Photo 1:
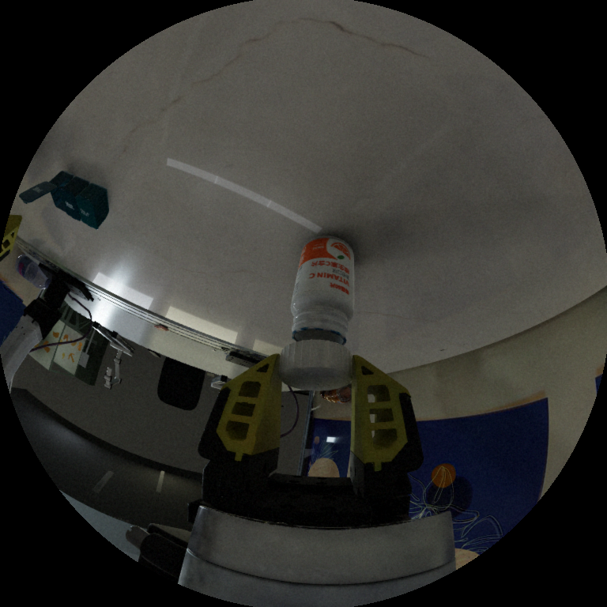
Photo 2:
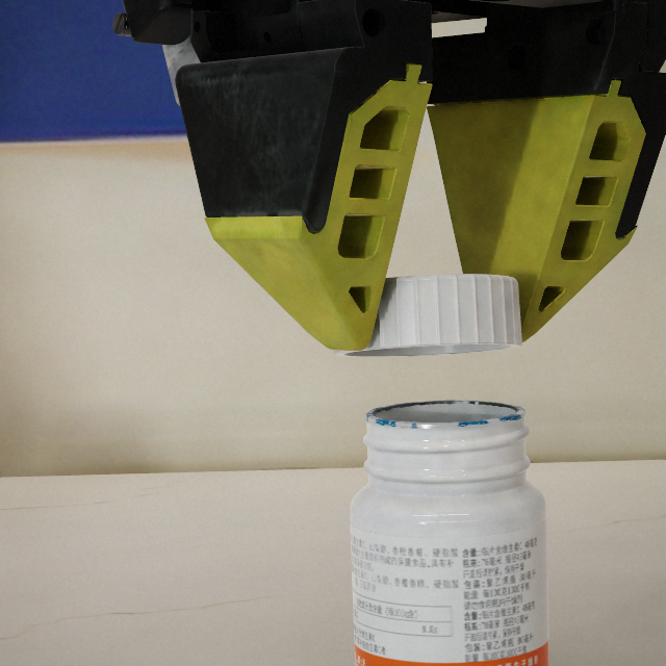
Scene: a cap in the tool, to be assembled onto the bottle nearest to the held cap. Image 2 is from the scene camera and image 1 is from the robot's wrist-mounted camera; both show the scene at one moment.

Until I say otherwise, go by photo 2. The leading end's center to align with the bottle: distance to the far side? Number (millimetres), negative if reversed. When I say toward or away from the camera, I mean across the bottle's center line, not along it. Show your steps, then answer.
Photo 2: leading end at (427, 350), bottle at (445, 411)
Photo 1: leading end at (316, 356), bottle at (318, 340)
Let g be the gap along the axis, d the offset away from photo 2's camera, and s the offset to the right in photo 2
s ≈ -3.6 mm
In photo 2 it looks 13.5 mm out along the axis: 0.99 g + 0.15 d = 13.5
In photo 1 it looks -0.4 mm across the axis (right is positive): 0.56 d + 0.83 s = -0.4
Solving: g = 12.9 mm, d = 4.6 mm
So: -4.6
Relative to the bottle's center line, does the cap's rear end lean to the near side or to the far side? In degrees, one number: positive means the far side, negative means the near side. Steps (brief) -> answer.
If it were straight, the cap would be seen about 83° from end-on
It's seen about 93° from end-on
Its rear end leans 93 - 83 = 10° to the far side, so its leading end points to the near side
So: +10
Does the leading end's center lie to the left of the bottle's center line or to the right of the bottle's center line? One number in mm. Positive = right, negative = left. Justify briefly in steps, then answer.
Leading end at (427, 350), bottle at (445, 411)
Gap along the axis ≈ 13.0 mm
Pushed straight on, it lands at (429, 408)
Its miss has a component of 16.4 px left
Scale that way ≈ 4.49 px/mm
Offset = 16.4 / 4.49 = 3.7 mm
So: -3.7
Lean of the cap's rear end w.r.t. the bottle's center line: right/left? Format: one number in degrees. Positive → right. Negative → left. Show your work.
Leading end at (427, 350)
10 mm back along its center line: (425, 306)
If it were straight, that would be at (426, 306)
The difference has a component of 1.1 px left
At about 4.49 px/mm, that's 1.1 / 4.49 = 0.2 mm
Its rear end leans asin(0.2 / 10) = 1° that way, so its leading end points right
So: -1
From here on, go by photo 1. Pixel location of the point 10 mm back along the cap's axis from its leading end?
(315, 372)
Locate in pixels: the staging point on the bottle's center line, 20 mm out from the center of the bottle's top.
(315, 370)
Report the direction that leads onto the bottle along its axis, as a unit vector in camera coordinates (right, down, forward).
[0.14, -0.85, 0.51]
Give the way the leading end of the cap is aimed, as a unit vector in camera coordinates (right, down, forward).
[0.06, -0.76, 0.64]
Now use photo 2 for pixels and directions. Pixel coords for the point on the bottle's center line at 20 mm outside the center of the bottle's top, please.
(443, 321)
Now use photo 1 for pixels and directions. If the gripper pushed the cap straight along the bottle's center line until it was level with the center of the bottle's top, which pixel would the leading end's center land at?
(318, 337)
